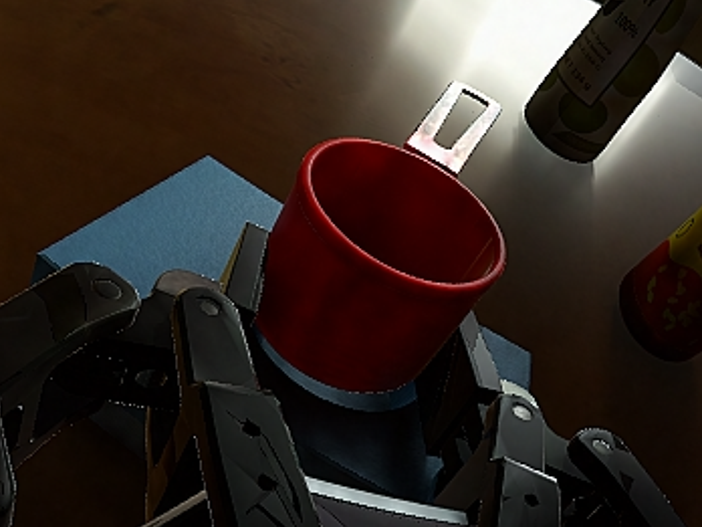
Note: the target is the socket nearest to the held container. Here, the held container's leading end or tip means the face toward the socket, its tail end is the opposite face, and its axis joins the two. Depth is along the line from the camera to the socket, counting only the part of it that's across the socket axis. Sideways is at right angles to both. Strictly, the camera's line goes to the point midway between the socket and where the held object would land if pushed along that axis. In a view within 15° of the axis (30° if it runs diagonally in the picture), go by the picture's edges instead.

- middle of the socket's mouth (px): (342, 329)
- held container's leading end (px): (341, 313)
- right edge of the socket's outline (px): (427, 383)
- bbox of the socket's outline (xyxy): [247, 260, 429, 411]
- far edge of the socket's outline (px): (372, 284)
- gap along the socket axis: 9.9 mm
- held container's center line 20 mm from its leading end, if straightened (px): (380, 255)
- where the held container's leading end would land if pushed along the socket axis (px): (323, 338)

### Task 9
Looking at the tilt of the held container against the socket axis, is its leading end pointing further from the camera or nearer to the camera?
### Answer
further

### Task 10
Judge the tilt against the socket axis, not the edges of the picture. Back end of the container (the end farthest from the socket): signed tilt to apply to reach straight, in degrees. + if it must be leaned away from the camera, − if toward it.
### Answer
6°

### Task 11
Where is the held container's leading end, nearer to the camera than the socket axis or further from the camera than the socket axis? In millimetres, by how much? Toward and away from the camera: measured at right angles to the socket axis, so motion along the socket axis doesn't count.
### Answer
7.5 mm nearer

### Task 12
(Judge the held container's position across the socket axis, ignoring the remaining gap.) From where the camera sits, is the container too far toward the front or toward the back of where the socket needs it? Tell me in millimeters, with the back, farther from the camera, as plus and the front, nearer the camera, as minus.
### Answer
-7.5 mm
